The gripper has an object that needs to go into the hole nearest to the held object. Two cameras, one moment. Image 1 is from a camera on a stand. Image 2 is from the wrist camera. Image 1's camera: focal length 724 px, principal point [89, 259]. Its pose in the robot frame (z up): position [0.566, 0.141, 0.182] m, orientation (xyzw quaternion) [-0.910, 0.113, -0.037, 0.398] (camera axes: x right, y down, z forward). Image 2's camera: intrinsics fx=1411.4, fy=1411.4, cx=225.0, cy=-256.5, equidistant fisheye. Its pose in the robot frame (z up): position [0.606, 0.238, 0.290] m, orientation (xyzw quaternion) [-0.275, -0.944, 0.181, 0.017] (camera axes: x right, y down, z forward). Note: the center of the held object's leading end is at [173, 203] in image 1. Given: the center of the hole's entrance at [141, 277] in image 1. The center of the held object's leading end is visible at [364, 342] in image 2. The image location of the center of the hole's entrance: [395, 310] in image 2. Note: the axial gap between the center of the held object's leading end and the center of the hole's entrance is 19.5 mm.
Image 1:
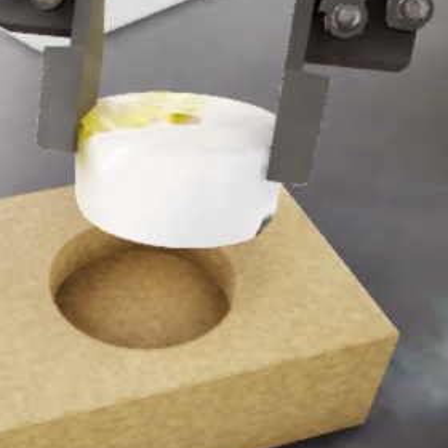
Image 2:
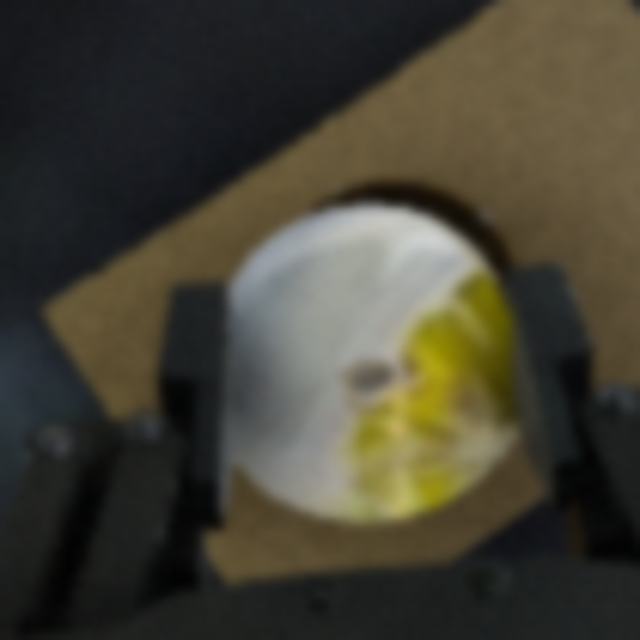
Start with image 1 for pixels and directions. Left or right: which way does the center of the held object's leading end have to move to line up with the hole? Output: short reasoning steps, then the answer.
Leading end at [173, 203], hole at [141, 277]
Gap along the axis ≈ 19.5 mm
Pushed straight in, it lands at [168, 271]
Its miss has a component of 26.6 px right
Scale that way ≈ 4.47 px/mm
Offset = 26.6 / 4.47 = 6.0 mm
So: left
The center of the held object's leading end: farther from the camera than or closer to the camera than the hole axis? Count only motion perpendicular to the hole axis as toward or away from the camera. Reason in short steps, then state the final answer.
Leading end at [173, 203], hole at [141, 277]
Gap along the axis ≈ 19.5 mm
Pushed straight in, it lands at [168, 271]
Its miss has a component of 7.2 px farther from the camera
Scale that way ≈ 3.09 px/mm
Offset = 7.2 / 3.09 = 2.3 mm
So: farther
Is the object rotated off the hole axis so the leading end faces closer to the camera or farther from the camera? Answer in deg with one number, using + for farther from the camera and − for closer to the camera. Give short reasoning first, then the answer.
Leading end at [173, 203]
10 mm back along its center line: [177, 158]
If it were straight, that would be at [176, 164]
The difference has a component of 7.6 px farther from the camera
At about 2.91 px/mm, that's 7.6 / 2.91 = 2.6 mm
Its tail end leans asin(2.6 / 10) = 15° that way, so its leading end points closer to the camera
So: -15
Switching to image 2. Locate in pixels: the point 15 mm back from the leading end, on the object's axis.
[370, 378]
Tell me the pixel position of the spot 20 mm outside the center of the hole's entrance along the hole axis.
[402, 316]
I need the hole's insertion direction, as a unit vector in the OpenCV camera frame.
[0.07, 0.35, 0.93]
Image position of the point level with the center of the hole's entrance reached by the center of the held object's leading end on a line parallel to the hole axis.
[360, 334]
